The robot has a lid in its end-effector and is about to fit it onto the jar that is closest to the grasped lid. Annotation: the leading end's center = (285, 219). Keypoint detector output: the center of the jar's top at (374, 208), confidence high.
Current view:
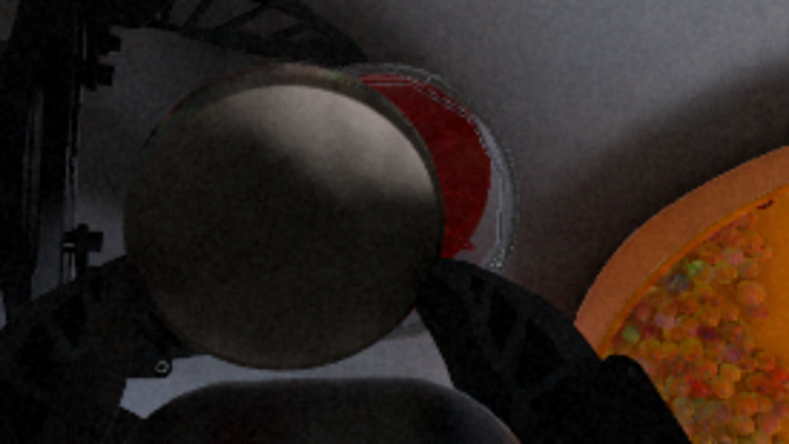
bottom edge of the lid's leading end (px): (285, 355)
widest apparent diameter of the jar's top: 283 px
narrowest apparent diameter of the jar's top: 272 px
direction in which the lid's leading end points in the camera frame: [-0.05, -0.29, 0.96]
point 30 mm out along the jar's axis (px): (366, 234)
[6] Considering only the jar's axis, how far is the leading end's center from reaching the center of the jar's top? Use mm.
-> Unclear from nearly end-on: roughly 10 to 31 mm. A side view would help.
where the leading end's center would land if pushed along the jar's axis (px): (297, 204)
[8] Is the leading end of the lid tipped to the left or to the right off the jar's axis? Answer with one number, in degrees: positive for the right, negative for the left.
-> -12
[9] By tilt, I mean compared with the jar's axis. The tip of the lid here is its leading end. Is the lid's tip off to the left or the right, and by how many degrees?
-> The left, 12°
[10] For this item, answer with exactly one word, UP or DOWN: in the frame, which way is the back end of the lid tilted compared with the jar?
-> DOWN
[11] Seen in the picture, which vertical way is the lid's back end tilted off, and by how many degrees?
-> Down, 9°
